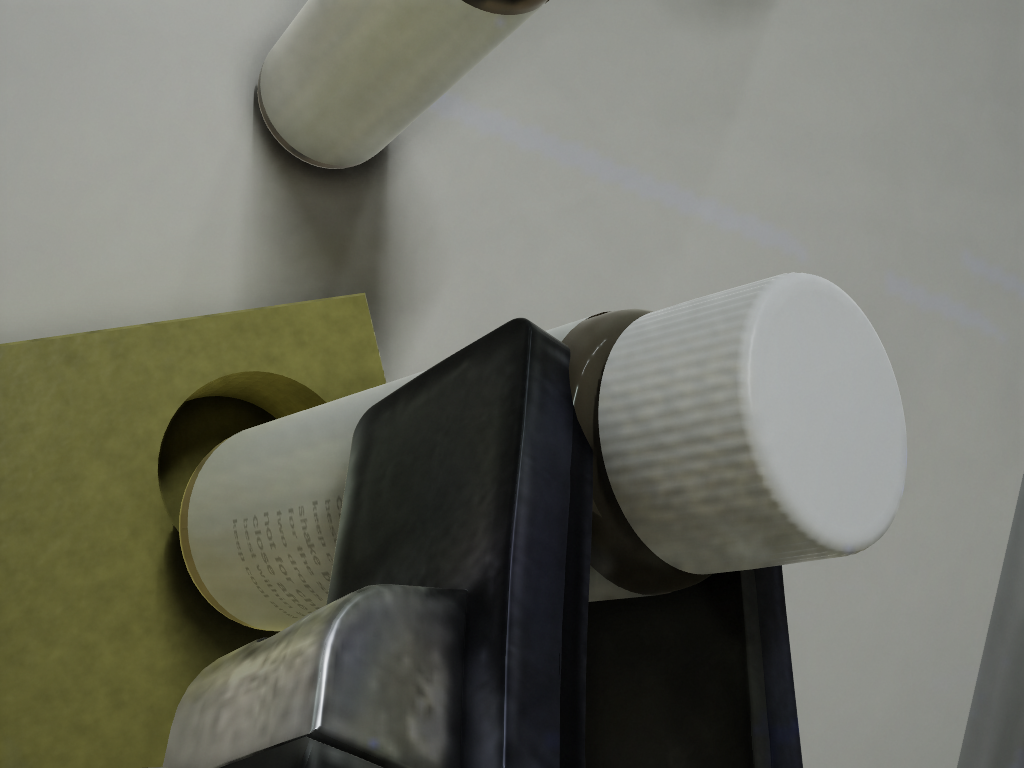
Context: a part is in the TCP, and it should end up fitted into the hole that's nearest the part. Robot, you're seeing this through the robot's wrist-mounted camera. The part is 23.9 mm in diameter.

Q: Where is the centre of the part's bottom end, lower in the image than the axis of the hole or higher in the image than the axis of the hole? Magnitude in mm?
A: lower, 7 mm

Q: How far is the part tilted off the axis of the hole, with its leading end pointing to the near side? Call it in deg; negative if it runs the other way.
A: +13

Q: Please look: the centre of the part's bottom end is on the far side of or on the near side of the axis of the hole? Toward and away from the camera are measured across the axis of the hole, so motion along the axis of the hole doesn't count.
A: near side

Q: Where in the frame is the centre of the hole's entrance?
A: x=260, y=470

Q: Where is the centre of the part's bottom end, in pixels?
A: x=264, y=529

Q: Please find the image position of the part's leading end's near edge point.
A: x=178, y=562

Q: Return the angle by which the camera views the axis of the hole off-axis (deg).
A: 19°

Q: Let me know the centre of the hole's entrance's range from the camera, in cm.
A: 15.2 cm

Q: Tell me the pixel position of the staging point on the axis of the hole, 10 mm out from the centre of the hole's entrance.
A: x=287, y=459

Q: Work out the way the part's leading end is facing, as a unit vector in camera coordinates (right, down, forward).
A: [-0.68, 0.20, 0.71]

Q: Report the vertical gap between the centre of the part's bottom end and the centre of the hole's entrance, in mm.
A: 5 mm

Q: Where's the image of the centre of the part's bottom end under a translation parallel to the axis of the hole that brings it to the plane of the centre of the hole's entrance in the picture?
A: x=252, y=533
